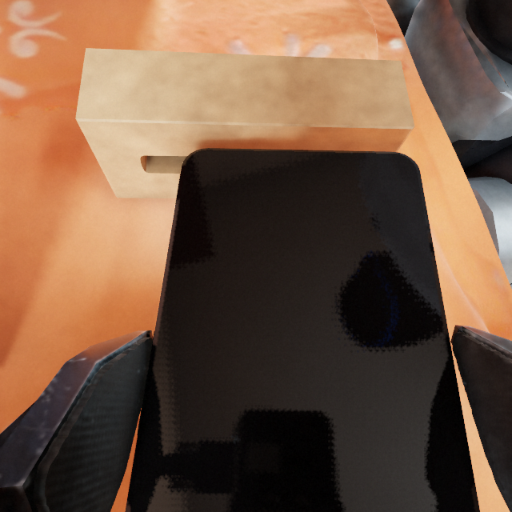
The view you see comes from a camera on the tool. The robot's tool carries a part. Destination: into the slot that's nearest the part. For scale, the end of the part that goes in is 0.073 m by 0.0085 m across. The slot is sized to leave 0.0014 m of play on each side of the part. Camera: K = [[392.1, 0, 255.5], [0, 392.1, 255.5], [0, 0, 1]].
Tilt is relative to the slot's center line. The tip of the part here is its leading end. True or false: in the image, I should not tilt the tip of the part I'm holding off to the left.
False
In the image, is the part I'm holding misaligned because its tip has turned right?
Yes
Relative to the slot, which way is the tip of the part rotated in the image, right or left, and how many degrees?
Right, 4 degrees
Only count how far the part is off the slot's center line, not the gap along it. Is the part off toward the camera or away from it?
toward
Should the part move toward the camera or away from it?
away
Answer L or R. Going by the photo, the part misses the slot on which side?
R
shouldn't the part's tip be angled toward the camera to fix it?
yes
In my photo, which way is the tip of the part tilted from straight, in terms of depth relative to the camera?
Away from the camera
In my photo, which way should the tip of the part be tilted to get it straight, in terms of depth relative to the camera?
Toward the camera
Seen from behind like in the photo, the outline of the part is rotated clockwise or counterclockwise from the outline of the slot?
counterclockwise
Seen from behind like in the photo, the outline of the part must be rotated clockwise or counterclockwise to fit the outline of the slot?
clockwise
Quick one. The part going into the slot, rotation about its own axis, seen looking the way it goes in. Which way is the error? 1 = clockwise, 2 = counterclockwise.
2
